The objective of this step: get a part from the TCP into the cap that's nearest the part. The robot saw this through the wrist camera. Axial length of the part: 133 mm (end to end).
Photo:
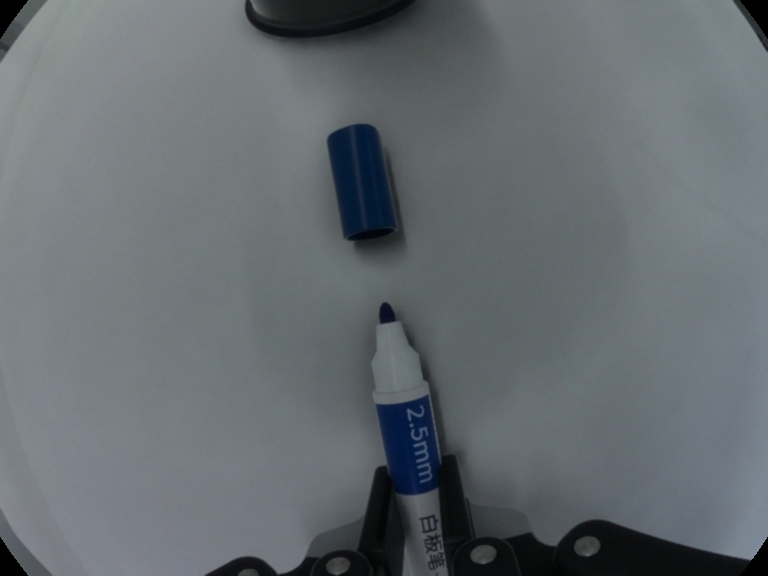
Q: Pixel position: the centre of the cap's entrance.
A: (371, 234)
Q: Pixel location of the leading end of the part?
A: (384, 302)
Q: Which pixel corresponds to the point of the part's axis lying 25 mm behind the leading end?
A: (400, 389)
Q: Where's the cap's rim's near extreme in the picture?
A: (370, 229)
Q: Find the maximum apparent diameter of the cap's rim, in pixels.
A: 47
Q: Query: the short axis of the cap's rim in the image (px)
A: 9
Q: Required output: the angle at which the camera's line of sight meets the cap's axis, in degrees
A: 79
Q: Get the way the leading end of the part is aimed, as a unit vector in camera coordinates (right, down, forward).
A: [-0.18, -0.97, 0.15]
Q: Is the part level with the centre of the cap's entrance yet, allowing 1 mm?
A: no
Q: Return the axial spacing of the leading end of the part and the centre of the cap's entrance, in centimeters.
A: 1.98
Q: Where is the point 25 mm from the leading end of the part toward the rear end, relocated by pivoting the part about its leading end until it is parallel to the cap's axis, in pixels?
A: (400, 387)
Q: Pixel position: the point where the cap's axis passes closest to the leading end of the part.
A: (383, 302)
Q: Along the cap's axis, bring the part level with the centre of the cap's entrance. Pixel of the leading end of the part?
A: (371, 233)
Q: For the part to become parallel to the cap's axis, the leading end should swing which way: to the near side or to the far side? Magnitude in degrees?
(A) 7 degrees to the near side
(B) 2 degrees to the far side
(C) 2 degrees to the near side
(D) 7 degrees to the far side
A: A
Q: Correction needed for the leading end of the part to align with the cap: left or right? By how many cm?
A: 0.03 cm left
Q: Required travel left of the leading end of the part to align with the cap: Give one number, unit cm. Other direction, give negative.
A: 0.03
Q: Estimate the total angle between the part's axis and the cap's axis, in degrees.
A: 7
